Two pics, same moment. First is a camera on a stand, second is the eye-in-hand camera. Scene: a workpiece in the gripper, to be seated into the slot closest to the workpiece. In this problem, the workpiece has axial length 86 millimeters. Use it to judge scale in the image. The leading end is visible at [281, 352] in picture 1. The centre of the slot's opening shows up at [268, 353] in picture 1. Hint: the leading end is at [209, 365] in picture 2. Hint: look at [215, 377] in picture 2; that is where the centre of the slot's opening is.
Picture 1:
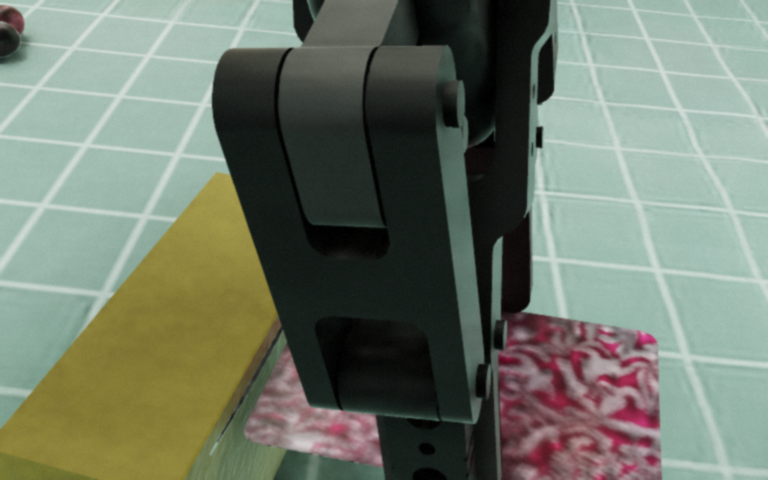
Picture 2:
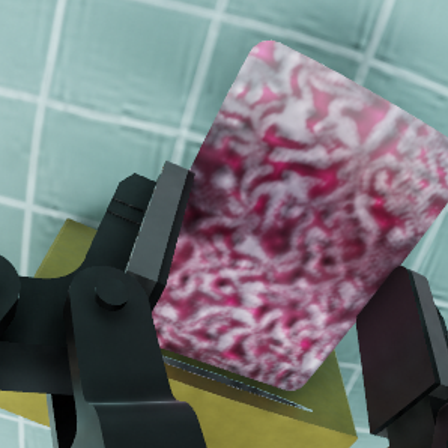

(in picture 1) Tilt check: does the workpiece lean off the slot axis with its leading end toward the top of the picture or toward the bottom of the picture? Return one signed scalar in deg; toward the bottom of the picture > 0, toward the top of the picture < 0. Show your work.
Leading end at [281, 352]
50 mm back along its center line: [493, 389]
If it were straight, that would be at [490, 403]
The difference has a component of 14.4 px toward the top of the picture
At about 4.48 px/mm, that's 14.4 / 4.48 = 3.2 mm
Its tail end leans asin(3.2 / 50) = 4° that way, so its leading end points toward the bottom of the picture
So: 4
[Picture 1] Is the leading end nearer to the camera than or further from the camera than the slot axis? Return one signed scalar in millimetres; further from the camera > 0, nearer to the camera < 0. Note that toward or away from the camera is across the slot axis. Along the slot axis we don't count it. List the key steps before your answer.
Picture 1: leading end at [281, 352], slot at [268, 353]
Picture 2: leading end at [209, 365], slot at [215, 377]
Let g be the gap along the axis, d the offset away from picture 1's camera, and s the offset downward in picture 1
s ≈ -1.0 mm
In picture 1 it looks 3.0 mm out along the axis: 0.97 g + 0.26 d = 3.0
In picture 2 it looks -3.4 mm across the axis (right is positive): -0.92 d + 0.39 s = -3.4
Solving: g = 2.2 mm, d = 3.3 mm
So: 3.3
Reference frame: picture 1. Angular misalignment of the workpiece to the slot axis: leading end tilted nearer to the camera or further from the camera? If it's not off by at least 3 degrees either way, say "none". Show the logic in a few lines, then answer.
If it were straight, the workpiece would be seen about 76° from end-on
It's seen about 74° from end-on
Its tail end leans 76 - 74 = 2° nearer to the camera, so its leading end points further from the camera
So: none
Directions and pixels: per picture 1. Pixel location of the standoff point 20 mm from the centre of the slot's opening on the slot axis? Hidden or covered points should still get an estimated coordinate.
[350, 373]
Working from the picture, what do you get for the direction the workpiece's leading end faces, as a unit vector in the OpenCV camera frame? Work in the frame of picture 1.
[-0.97, -0.14, 0.18]
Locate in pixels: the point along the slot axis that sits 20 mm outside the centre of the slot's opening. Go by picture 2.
[247, 328]
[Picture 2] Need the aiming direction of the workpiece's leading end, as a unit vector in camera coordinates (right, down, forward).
[-0.47, 0.75, 0.47]
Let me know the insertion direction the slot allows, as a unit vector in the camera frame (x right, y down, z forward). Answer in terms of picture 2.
[-0.49, 0.78, 0.40]
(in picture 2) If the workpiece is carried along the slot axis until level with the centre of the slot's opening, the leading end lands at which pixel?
[206, 370]
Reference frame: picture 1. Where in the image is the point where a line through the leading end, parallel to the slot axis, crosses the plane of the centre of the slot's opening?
[272, 350]
